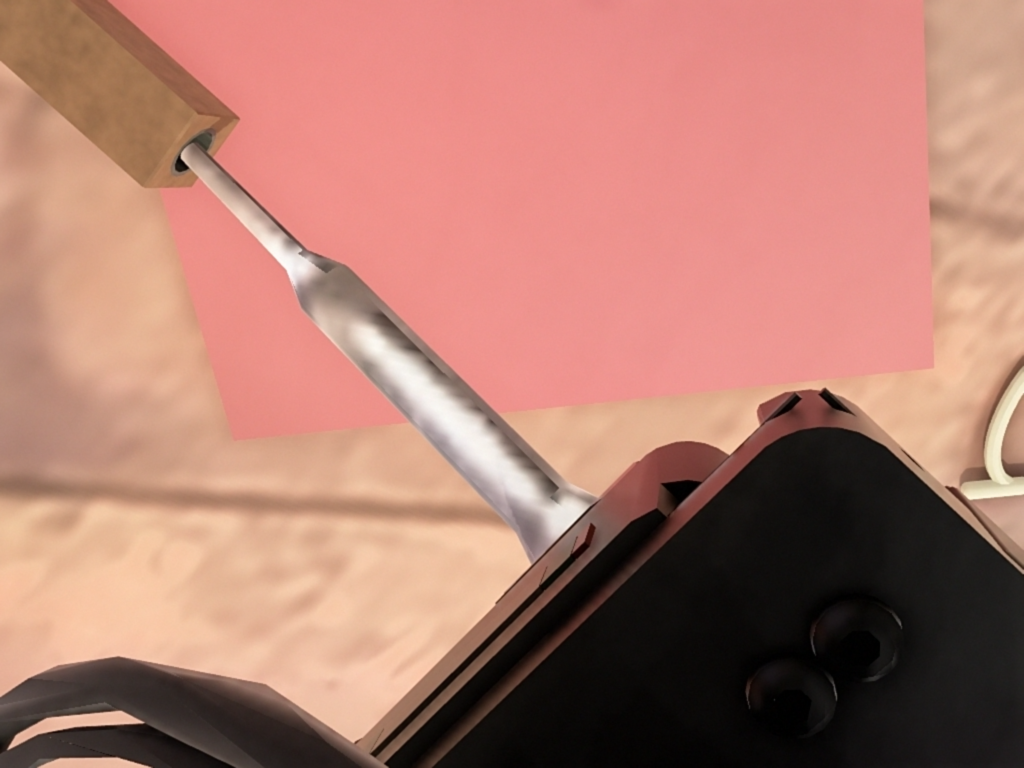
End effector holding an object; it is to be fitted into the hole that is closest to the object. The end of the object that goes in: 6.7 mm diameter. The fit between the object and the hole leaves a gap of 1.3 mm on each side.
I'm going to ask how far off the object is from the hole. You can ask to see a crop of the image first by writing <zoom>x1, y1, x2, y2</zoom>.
<zoom>140, 80, 320, 260</zoom>
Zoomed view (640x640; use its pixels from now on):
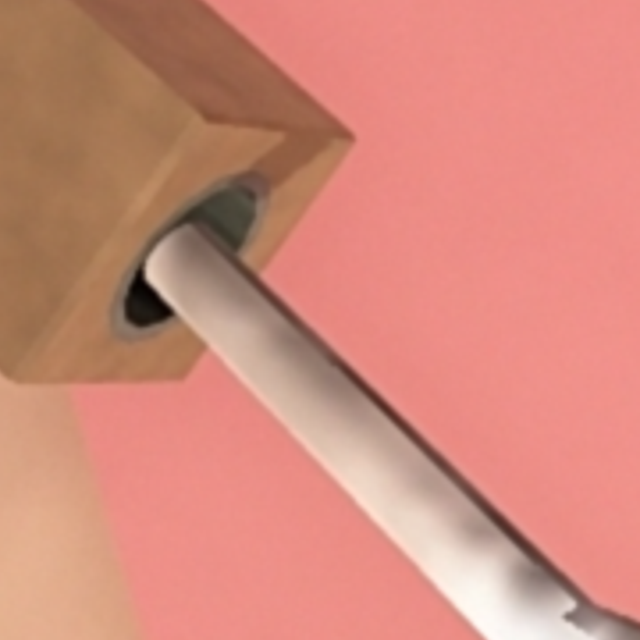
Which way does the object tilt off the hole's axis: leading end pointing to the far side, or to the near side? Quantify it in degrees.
7° to the far side
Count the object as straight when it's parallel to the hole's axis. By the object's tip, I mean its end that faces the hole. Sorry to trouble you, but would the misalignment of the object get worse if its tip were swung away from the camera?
Yes
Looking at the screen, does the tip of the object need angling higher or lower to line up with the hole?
Lower
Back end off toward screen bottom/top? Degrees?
Toward screen bottom, 4°
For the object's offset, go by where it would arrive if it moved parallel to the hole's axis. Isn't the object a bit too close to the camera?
Yes
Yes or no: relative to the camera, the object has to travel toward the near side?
No
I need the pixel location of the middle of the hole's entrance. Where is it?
(190, 257)
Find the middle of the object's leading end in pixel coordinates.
(177, 253)
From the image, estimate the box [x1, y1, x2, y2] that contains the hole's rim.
[123, 184, 256, 328]
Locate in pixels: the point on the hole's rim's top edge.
(252, 189)
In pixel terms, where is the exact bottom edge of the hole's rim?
(128, 325)
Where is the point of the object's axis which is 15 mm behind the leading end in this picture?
(380, 458)
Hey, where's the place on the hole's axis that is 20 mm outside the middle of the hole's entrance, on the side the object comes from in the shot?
(488, 521)
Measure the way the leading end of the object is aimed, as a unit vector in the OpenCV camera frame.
[-0.70, -0.70, 0.13]
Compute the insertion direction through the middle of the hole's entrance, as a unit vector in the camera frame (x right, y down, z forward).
[-0.75, -0.66, 0.01]
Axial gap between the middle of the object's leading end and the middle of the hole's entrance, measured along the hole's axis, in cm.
0.04 cm
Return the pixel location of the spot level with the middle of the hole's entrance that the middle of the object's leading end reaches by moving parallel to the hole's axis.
(171, 247)
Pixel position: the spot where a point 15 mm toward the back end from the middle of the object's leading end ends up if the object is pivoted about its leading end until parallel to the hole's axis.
(403, 453)
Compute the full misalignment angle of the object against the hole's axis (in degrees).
8
